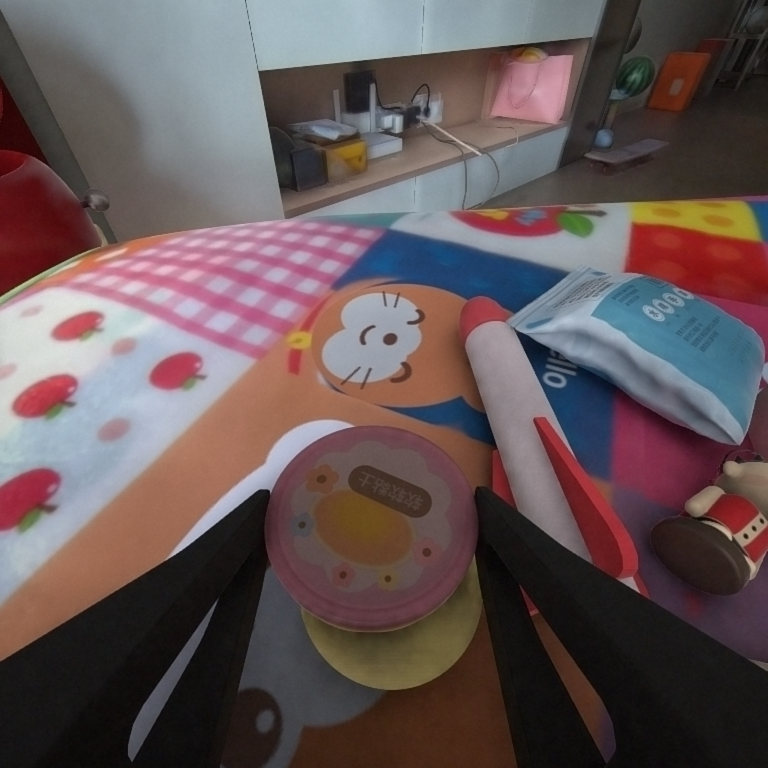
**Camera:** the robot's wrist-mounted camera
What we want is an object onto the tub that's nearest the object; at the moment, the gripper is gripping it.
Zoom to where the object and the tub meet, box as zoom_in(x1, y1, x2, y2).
zoom_in(150, 318, 600, 768)
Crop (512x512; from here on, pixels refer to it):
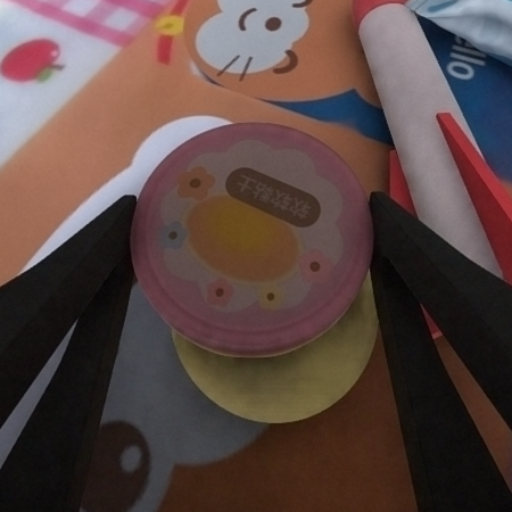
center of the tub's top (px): (273, 291)
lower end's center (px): (253, 229)
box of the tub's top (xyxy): [170, 198, 379, 423]
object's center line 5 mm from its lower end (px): (252, 219)
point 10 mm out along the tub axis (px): (274, 276)
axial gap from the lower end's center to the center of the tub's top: 9.8 mm
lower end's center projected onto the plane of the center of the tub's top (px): (253, 246)
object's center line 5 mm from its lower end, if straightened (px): (252, 220)
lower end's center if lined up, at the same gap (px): (274, 277)

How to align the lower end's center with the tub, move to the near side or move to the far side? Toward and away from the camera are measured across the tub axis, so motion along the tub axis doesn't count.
near side

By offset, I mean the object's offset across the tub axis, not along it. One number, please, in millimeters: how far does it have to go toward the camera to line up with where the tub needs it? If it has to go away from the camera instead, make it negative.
+11.7 mm

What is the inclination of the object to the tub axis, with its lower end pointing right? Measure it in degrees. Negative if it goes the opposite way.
0

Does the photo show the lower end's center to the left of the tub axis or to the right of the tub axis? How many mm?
left, 5.2 mm
